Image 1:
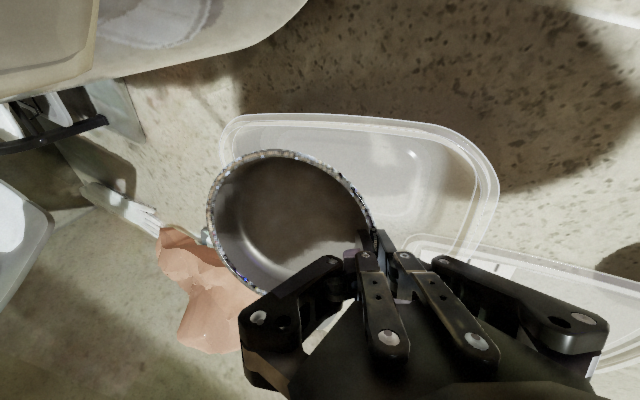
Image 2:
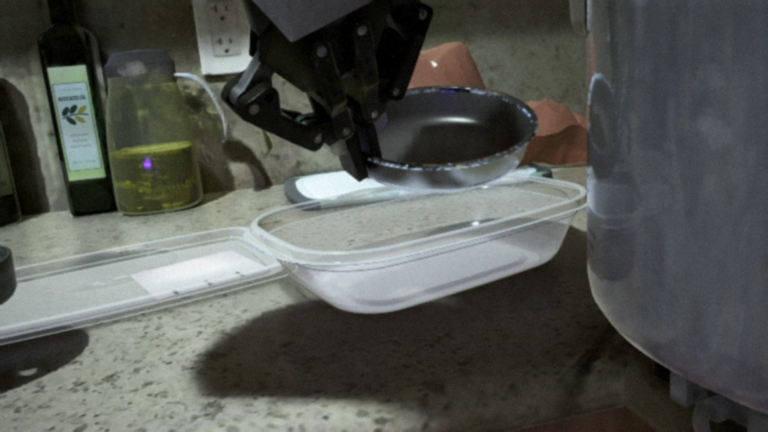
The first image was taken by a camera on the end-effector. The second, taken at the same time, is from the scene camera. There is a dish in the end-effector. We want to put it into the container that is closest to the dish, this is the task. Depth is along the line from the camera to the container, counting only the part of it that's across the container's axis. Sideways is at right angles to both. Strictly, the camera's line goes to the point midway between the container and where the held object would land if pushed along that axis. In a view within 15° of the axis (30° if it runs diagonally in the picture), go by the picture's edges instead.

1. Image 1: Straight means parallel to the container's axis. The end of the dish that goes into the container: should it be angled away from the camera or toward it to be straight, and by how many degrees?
Toward the camera, 18.5°

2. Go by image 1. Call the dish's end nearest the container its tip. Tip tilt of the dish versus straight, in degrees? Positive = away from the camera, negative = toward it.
+18.5°

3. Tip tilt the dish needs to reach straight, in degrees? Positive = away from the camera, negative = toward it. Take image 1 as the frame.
-18.5°

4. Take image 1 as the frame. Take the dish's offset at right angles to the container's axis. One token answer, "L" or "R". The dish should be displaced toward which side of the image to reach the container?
R

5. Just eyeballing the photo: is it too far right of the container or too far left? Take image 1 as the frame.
It's too far left.
